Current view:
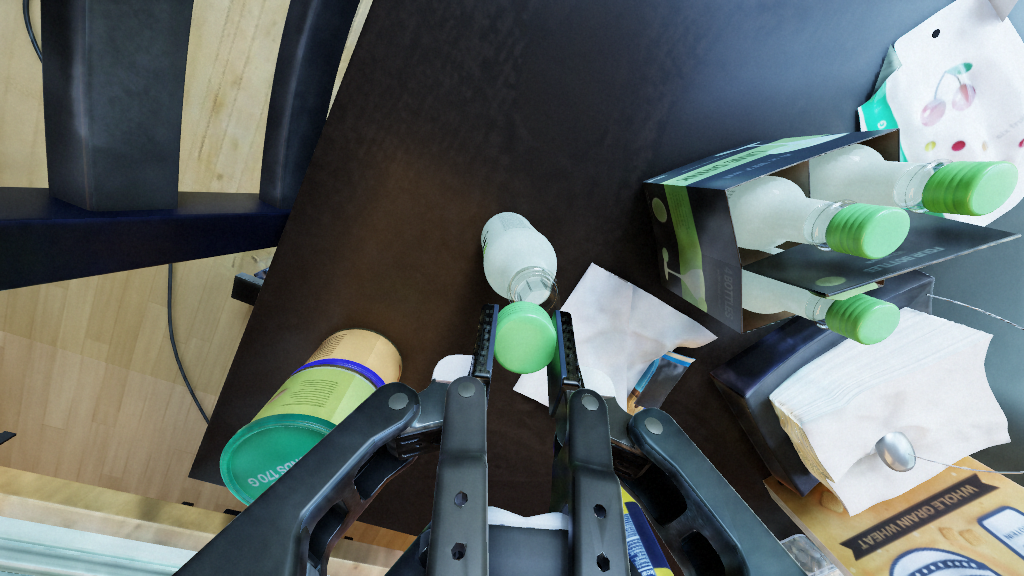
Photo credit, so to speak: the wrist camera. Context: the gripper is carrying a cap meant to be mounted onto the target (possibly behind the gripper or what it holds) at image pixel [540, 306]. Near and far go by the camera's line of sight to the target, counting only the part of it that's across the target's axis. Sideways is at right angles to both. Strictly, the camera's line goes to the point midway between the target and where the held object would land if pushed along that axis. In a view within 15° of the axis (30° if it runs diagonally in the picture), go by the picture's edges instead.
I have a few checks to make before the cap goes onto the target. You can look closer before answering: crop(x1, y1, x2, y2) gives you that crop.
crop(430, 260, 590, 420)
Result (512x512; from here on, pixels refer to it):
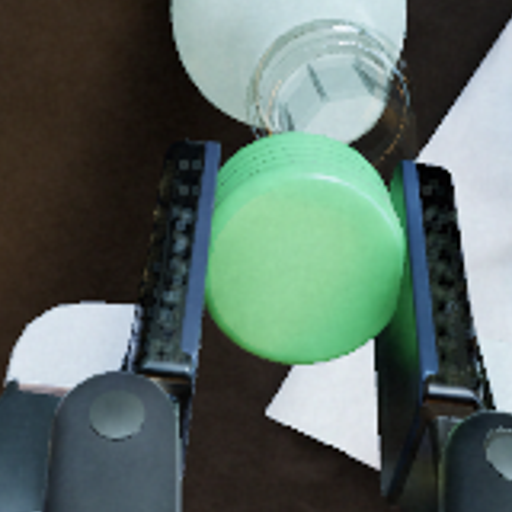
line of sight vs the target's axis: 26 degrees
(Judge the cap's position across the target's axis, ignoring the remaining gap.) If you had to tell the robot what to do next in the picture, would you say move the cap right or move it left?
I'd say move it right.
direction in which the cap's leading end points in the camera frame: [-0.02, -0.21, 0.98]
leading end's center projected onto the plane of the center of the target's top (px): [281, 174]
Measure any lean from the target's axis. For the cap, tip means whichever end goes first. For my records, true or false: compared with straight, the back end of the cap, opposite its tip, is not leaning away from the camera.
True
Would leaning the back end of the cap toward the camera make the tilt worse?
Yes
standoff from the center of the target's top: 15 mm
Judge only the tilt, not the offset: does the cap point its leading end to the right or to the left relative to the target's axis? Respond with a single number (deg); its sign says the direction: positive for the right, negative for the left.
2
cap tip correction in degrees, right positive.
-2
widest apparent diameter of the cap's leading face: 190 px
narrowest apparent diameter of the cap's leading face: 179 px
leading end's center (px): [296, 221]
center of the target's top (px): [354, 150]
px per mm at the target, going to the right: 6.8
